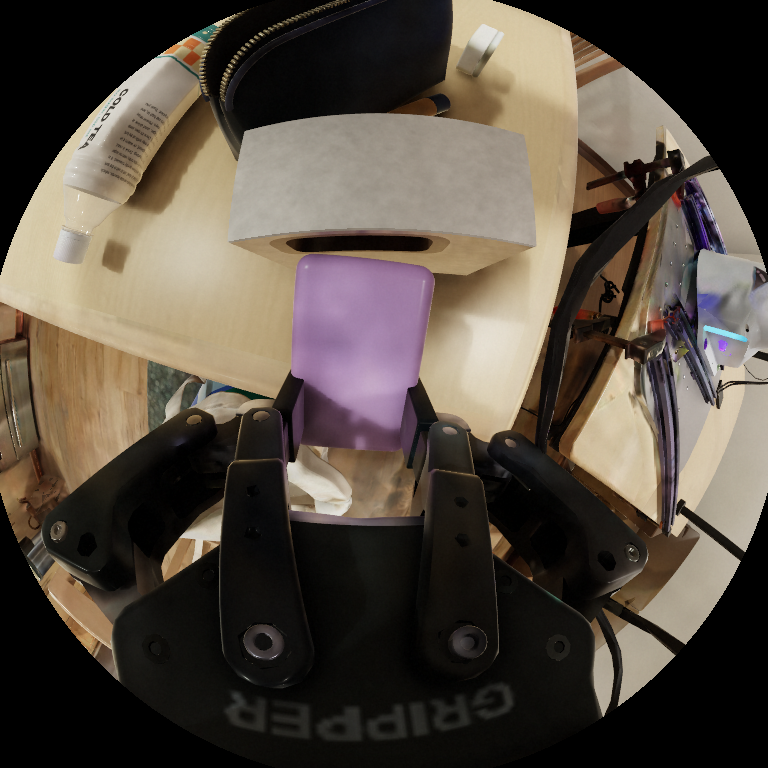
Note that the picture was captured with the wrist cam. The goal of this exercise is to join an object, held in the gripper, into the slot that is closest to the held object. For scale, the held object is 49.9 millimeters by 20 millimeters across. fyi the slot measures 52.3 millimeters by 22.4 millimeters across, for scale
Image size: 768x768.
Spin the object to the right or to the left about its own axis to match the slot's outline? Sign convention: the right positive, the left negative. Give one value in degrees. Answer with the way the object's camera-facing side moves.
-6
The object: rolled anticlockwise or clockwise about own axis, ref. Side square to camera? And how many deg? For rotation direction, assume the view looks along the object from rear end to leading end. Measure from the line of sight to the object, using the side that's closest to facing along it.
clockwise, 1°
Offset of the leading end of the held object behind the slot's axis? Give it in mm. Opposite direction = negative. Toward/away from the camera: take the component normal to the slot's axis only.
0.0
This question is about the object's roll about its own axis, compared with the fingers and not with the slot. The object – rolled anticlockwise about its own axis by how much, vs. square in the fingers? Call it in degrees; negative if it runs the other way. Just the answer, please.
0
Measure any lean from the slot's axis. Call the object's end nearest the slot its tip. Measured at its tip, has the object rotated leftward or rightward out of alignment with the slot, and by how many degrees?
Rightward, 6°
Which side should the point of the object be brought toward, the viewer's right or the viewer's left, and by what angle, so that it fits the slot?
The viewer's left, 6°
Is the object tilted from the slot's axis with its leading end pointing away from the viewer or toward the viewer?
toward
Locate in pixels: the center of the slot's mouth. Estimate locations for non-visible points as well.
(359, 243)
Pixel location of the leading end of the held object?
(367, 258)
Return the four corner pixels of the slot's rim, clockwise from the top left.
(280, 240), (436, 238), (426, 252), (299, 253)
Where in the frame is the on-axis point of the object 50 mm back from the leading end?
(353, 384)
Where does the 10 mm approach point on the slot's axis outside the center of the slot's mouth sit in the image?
(358, 269)
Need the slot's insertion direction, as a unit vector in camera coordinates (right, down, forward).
[0.02, -0.97, -0.25]
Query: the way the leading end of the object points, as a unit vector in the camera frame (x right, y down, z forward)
[0.13, -0.92, -0.38]
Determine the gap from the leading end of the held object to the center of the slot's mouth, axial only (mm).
5.8 mm
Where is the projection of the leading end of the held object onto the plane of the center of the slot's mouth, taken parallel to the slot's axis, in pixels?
(367, 243)
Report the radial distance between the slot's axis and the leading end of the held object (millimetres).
3.2 mm
